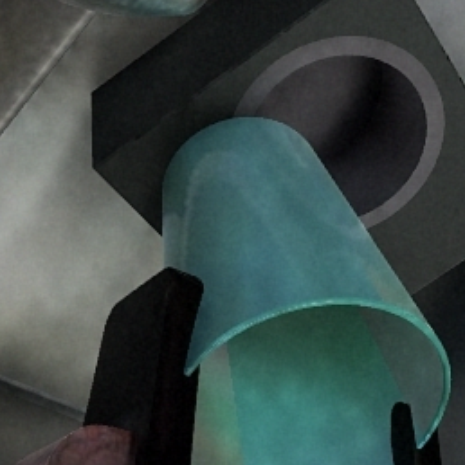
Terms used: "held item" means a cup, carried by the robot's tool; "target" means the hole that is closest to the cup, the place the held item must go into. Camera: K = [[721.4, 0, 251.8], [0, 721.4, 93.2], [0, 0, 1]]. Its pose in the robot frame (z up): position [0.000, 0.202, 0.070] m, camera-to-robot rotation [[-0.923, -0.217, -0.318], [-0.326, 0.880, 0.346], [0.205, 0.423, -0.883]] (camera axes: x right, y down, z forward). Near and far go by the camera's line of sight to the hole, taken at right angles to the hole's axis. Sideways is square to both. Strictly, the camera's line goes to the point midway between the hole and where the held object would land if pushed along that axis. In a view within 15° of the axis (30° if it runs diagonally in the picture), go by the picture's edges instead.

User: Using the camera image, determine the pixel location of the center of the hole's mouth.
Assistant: [338, 143]

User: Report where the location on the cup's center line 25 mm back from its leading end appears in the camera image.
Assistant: [263, 251]

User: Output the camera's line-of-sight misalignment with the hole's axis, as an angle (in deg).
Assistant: 35

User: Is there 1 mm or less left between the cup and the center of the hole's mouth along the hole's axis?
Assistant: Yes

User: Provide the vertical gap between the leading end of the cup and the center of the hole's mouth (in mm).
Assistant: 0.5

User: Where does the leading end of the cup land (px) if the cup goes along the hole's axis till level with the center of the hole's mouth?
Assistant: [241, 184]

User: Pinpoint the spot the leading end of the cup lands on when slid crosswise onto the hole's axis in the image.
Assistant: [338, 145]

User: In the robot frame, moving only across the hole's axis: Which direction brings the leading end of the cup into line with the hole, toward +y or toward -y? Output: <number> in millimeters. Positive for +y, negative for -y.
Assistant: -15.9

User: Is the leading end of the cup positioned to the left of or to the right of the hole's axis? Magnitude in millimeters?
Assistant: 25.1 mm left

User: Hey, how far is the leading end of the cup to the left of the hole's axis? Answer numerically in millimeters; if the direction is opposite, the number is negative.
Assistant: 25.1

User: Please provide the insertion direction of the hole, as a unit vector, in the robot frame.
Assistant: [0.00, 0.00, -1.00]

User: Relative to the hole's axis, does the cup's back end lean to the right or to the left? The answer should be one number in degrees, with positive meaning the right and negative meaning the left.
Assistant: -1

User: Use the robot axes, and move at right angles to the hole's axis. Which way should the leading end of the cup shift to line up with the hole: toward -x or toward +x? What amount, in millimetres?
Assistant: 19.6 mm -x

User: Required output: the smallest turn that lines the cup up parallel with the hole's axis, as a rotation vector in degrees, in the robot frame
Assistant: [1, 0, 0]

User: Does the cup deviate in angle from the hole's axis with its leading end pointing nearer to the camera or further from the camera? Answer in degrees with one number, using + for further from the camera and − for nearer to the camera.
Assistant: -1

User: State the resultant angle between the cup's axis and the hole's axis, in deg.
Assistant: 1
